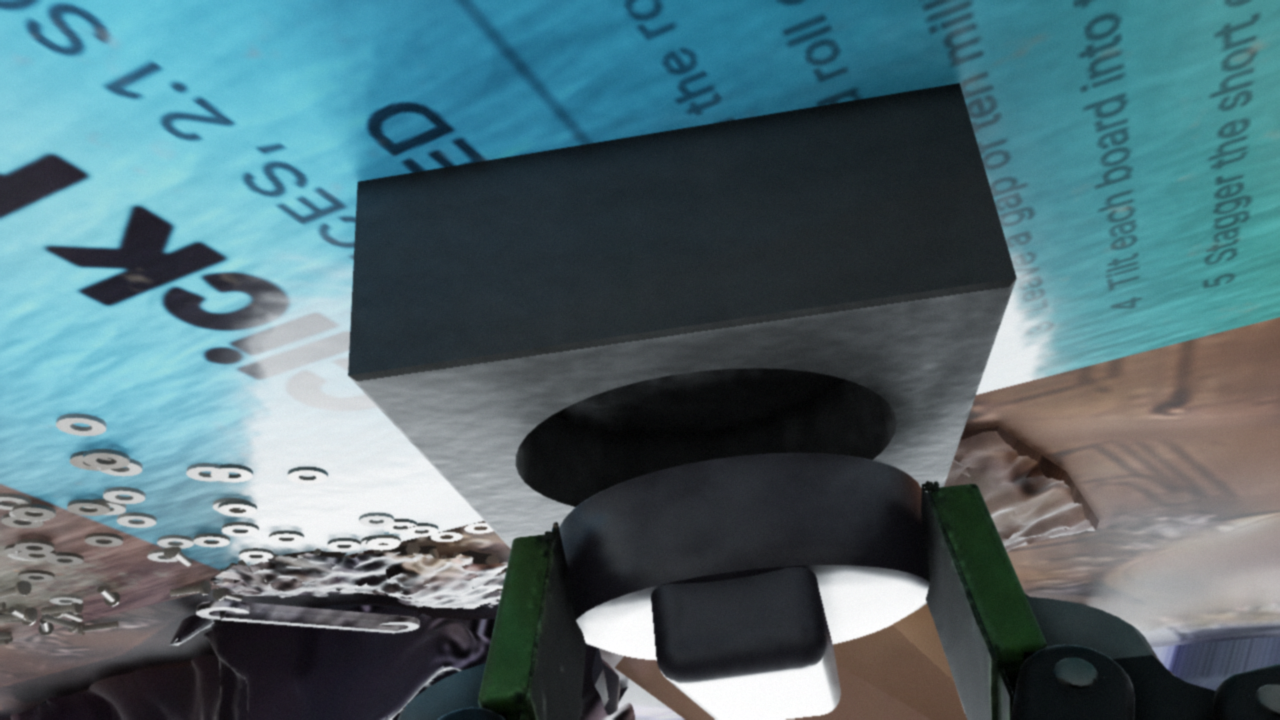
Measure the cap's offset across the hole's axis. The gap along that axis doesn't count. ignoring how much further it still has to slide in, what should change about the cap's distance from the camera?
make it closer

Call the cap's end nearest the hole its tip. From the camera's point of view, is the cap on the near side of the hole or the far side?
The far side.

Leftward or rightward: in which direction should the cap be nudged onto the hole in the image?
Leftward
